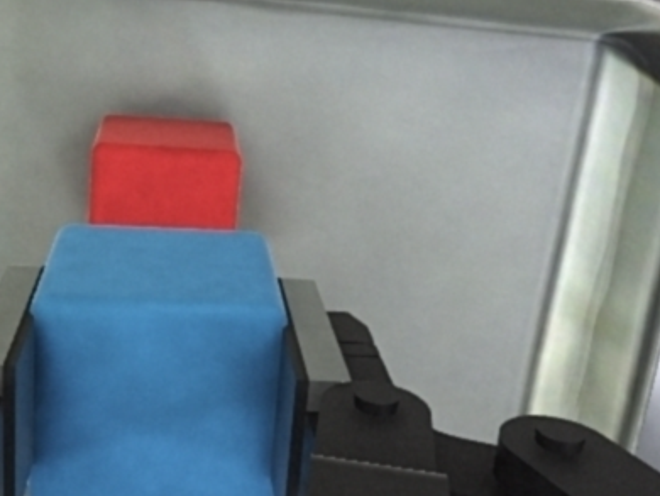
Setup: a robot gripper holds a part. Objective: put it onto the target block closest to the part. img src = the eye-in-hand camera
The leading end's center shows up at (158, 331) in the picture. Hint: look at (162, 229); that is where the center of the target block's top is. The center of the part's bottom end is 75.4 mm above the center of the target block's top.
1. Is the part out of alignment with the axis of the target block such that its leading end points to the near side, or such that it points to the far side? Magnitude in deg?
0.3 deg to the far side
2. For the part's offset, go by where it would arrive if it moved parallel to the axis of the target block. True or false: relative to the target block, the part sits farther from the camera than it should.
False
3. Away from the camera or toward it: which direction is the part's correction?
Away from the camera.
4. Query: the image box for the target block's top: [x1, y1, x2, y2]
[86, 146, 241, 308]
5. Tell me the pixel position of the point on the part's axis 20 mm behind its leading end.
(156, 386)
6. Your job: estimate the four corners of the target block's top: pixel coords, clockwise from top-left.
(93, 146), (241, 156), (227, 308), (86, 299)
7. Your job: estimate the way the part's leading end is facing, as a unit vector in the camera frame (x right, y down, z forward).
[0.01, -0.28, 0.96]
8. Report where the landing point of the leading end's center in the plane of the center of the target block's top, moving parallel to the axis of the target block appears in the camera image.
(163, 200)
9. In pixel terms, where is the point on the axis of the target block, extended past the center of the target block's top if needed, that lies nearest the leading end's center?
(156, 370)
